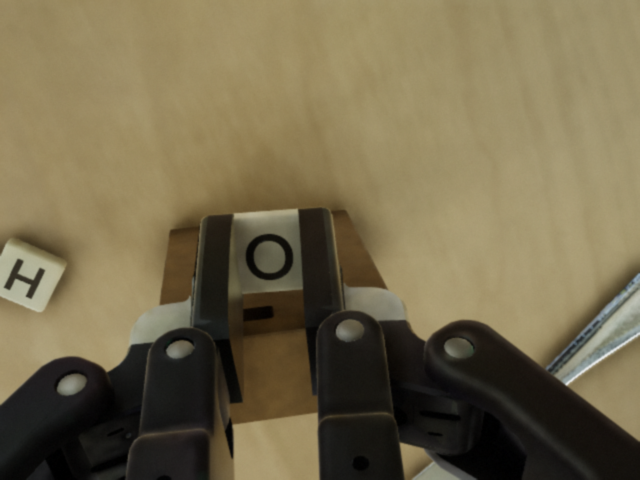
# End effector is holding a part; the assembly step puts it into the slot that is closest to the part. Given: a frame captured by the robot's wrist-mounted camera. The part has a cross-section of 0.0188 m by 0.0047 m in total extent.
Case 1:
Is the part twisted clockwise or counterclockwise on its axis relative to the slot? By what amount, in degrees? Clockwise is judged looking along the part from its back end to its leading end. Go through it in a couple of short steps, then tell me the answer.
Across its leading end, its midline runs from (233, 291) to (312, 285)
Matched to the slot, that would run from (233, 293) to (312, 284)
So it's rolled about 6° clockwise
Answer: clockwise, 6 deg
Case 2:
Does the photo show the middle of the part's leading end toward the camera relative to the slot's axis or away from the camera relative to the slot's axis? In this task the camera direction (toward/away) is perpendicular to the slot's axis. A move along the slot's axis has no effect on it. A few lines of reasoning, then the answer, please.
Leading end at (272, 288), slot at (231, 316)
Gap along the axis ≈ 7.0 mm
Pushed straight in, it lands at (275, 315)
Its miss has a component of 4.0 px toward the camera
Scale that way ≈ 1.91 px/mm
Offset = 4.0 / 1.91 = 2.1 mm
Answer: toward
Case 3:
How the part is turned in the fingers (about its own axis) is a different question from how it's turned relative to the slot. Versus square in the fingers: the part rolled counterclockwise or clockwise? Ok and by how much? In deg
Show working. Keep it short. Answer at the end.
Across its leading end, its midline runs from (233, 291) to (312, 285)
Square in the fingers, that would run from (233, 292) to (312, 285)
So it's rolled about 1° clockwise
Answer: clockwise, 1 deg
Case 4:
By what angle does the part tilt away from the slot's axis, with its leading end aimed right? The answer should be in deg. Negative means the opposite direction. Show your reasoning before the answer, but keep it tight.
Leading end at (272, 288)
10 mm back along its center line: (268, 249)
If it were straight, that would be at (268, 249)
The difference has a component of 0.2 px right
At about 4.33 px/mm, that's 0.2 / 4.33 = 0.0 mm
Its back end leans asin(0.0 / 10) = 0° that way
Answer: 0
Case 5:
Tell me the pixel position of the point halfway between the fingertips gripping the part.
(268, 243)
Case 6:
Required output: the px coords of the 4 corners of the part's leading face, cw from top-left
(233, 287), (312, 281), (312, 290), (232, 296)
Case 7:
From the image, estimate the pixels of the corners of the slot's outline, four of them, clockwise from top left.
(188, 316), (272, 305), (274, 317), (187, 328)
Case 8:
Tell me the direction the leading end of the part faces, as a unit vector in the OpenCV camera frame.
[0.07, 0.93, 0.36]
